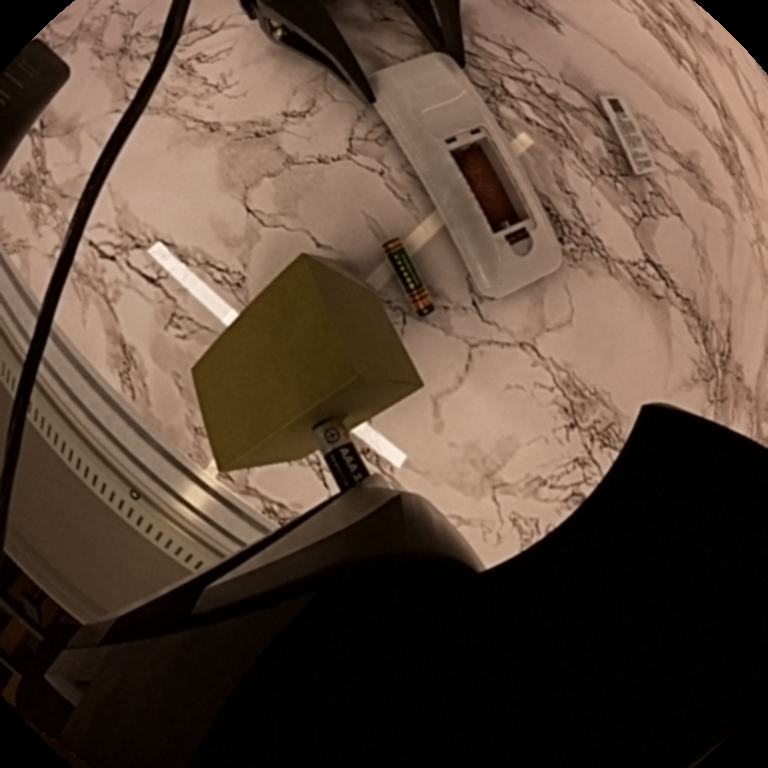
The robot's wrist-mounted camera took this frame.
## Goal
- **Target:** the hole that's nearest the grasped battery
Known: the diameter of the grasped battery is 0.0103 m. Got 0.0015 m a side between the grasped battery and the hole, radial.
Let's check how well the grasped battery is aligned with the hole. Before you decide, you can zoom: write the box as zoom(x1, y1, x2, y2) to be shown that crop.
zoom(230, 380, 360, 510)
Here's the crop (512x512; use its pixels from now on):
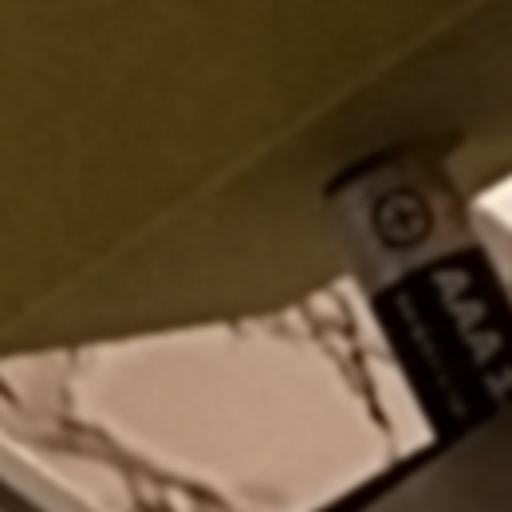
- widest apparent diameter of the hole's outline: 156 px
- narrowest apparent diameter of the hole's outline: 38 px
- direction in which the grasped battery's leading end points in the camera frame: [-0.48, -0.82, 0.32]
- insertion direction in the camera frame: [-0.42, -0.86, 0.28]
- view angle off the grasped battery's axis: 73 degrees
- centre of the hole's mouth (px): [395, 165]
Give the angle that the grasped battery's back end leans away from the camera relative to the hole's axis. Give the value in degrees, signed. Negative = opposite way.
-3
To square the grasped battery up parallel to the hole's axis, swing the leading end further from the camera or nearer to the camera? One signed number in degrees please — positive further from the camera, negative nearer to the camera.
-3
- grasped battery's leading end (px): [376, 174]
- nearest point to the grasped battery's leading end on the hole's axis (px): [406, 191]
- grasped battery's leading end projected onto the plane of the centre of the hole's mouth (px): [364, 146]
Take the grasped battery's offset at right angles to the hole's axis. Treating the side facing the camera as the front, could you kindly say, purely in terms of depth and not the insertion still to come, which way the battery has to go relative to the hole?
Toward the back
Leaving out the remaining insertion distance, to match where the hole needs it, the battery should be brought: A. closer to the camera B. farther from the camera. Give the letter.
B
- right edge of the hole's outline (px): [467, 135]
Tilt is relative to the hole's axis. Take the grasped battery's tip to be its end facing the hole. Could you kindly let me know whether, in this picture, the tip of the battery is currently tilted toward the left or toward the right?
The tip is tilted toward the left.
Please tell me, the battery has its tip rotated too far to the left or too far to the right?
Too far to the left.
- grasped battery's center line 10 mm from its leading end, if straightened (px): [426, 293]
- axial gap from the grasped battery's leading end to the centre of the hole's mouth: 2.4 mm
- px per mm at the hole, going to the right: 11.8
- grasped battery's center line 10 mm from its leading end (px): [433, 288]
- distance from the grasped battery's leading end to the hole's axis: 9.4 mm
